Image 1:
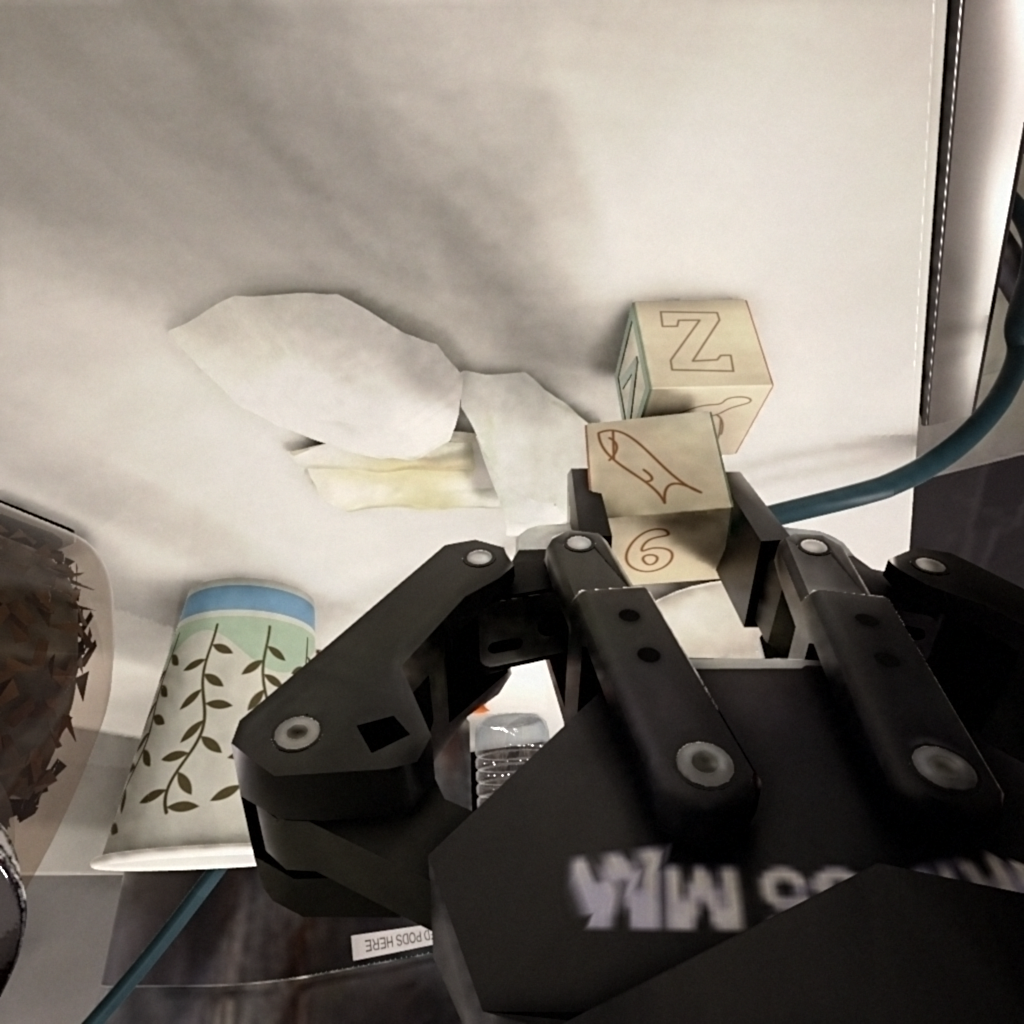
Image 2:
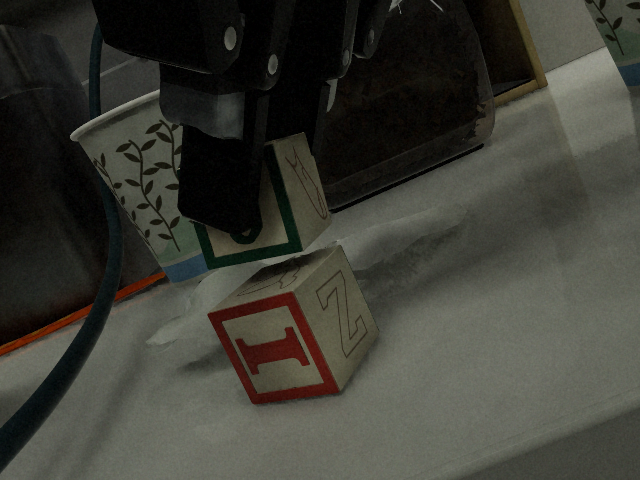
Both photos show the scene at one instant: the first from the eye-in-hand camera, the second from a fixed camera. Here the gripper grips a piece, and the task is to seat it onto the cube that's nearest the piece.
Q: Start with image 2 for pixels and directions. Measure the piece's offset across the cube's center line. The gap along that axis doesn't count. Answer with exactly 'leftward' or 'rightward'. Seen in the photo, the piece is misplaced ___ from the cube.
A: rightward
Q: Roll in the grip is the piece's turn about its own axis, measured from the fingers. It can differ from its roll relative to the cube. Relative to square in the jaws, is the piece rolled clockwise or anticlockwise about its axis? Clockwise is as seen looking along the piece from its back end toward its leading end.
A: anticlockwise
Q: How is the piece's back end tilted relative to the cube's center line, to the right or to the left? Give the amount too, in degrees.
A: right, 9°
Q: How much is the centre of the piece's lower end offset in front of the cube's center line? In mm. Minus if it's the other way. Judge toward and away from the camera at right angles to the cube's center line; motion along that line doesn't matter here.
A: -13.3
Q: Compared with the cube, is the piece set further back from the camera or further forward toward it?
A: Further back
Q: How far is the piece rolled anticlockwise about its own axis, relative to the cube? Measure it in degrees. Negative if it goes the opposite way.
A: 11
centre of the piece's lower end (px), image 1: [647, 456]
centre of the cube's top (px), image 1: [696, 424]
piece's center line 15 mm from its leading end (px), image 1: [654, 502]
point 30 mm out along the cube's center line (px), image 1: [720, 526]
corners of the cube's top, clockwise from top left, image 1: [649, 388], [775, 385], [736, 455], [627, 459]
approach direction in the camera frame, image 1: [-0.05, -0.87, 0.49]
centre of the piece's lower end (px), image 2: [273, 246]
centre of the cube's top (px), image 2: [275, 277]
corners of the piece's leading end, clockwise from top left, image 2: [207, 270], [249, 241], [332, 223], [303, 252]
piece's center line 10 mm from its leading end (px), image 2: [264, 214]
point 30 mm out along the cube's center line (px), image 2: [228, 178]
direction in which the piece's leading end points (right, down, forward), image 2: [0.26, 0.94, 0.20]
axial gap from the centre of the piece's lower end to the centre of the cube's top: 5.9 mm
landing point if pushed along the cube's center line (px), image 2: [281, 263]
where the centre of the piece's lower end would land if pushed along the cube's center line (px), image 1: [644, 438]
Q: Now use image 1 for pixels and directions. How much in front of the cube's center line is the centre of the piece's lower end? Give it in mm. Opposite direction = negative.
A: -0.8
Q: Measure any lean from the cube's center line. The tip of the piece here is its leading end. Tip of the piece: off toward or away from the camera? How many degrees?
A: Away, 9°
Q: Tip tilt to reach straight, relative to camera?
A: 9° toward the camera.
